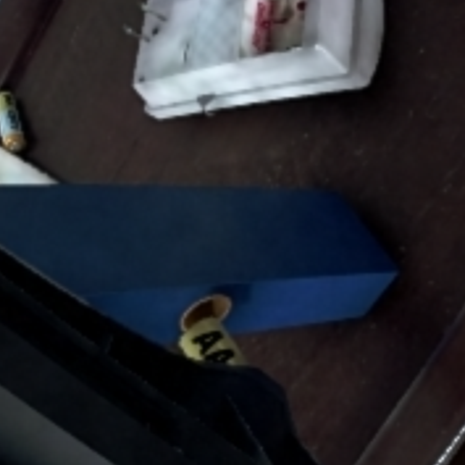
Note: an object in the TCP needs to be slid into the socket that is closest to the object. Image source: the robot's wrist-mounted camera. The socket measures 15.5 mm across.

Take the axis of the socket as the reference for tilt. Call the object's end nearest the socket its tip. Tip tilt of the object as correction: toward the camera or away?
As correction, the tip should be tilted 8° away from the camera.
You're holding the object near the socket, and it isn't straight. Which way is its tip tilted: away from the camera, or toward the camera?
toward
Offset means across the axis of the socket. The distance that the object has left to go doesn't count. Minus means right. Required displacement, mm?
-4.5 mm
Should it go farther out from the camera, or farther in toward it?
Farther out from the camera, 3.8 mm.
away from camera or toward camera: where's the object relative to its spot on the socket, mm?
toward camera, 3.8 mm
